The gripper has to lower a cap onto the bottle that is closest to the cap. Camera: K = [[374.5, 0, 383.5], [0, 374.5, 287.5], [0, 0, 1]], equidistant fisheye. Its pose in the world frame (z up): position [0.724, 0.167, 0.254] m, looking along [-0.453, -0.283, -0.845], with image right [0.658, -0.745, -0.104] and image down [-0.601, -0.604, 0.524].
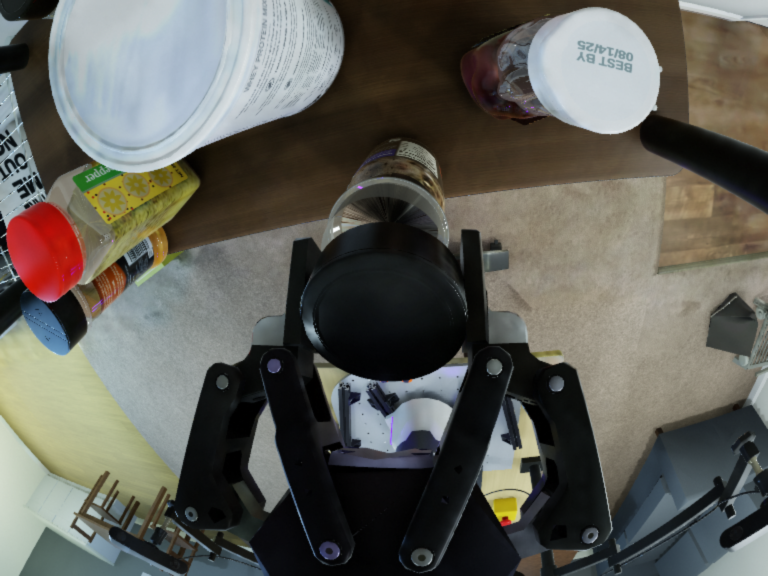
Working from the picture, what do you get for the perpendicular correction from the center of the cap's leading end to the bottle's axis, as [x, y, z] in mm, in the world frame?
[0.4, 5.3, 0.0]

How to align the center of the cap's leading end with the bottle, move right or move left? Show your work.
Leading end at (387, 290), bottle at (386, 238)
Gap along the axis ≈ 34.3 mm
Pushed straight on, it lands at (395, 247)
Its miss has a component of 10.3 px right
Scale that way ≈ 2.39 px/mm
Offset = 10.3 / 2.39 = 4.3 mm
=> Left

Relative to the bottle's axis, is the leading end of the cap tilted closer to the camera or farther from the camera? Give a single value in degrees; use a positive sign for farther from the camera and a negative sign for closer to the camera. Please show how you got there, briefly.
Leading end at (387, 290)
10 mm back along its center line: (385, 308)
If it were straight, that would be at (384, 306)
The difference has a component of 1.8 px farther from the camera
At about 2.55 px/mm, that's 1.8 / 2.55 = 0.7 mm
Its tail end leans asin(0.7 / 10) = 4° that way, so its leading end points closer to the camera
=> -4

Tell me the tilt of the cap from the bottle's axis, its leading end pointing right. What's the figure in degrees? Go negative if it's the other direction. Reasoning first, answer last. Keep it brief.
Leading end at (387, 290)
10 mm back along its center line: (385, 308)
If it were straight, that would be at (384, 306)
The difference has a component of 0.6 px right
At about 3.12 px/mm, that's 0.6 / 3.12 = 0.2 mm
Its tail end leans asin(0.2 / 10) = 1° that way, so its leading end points left
=> -1

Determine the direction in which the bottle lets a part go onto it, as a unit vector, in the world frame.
[0.00, 0.00, -1.00]

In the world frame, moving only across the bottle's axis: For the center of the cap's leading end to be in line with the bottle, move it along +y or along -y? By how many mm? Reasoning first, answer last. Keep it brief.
Move right ≈ -4.3 mm, along [0.52, -0.85, 0.00]
Move farther from the camera ≈ -3.1 mm, along [-0.85, -0.52, 0.00]
y: -4.3 × -0.85 + -3.1 × -0.52 = 5.3 mm
=> 5.3 mm +y

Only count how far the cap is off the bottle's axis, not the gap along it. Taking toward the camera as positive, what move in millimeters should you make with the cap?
3.1 mm

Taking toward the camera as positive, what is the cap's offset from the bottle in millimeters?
-3.1 mm

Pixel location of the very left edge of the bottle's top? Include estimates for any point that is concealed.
(326, 226)

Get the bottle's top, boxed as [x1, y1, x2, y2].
[326, 177, 449, 291]

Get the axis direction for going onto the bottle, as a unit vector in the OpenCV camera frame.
[0.10, -0.52, 0.85]

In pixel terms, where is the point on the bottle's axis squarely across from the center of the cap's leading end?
(377, 280)
